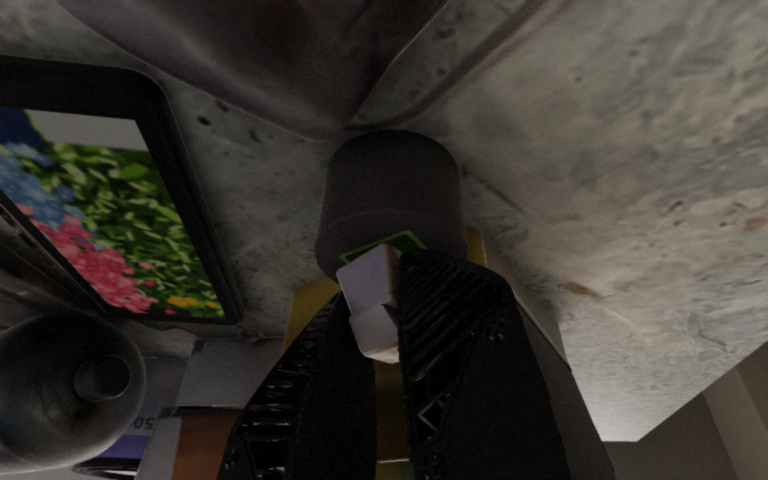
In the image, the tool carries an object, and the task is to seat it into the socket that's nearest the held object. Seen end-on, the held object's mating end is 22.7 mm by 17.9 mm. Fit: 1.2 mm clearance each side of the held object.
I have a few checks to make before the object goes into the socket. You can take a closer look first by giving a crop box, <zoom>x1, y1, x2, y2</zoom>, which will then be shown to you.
<zoom>220, 140, 470, 390</zoom>
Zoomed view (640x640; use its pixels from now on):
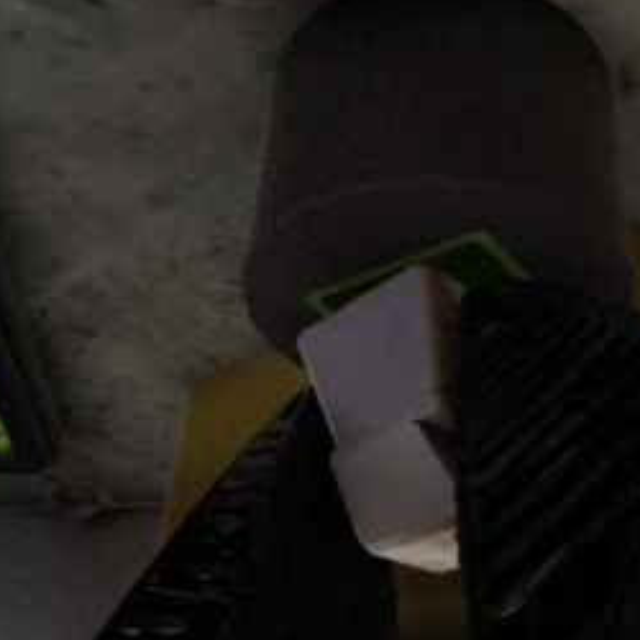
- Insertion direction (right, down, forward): [0.03, -0.81, 0.59]
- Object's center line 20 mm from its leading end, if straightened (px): (398, 463)

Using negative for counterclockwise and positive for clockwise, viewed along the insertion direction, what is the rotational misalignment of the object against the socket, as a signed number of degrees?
-8.1°

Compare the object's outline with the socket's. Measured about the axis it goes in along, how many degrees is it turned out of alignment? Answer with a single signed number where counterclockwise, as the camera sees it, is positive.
+8.1 degrees

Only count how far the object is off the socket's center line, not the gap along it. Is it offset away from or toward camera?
Toward

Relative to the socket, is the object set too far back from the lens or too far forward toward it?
Too far forward toward the lens, 4.1 mm.

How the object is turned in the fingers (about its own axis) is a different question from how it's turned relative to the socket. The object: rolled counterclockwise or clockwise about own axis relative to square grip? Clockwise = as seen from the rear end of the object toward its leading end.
Counterclockwise

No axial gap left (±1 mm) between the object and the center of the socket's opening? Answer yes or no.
No
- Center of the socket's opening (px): (436, 307)
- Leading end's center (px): (404, 320)
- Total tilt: 6.8°
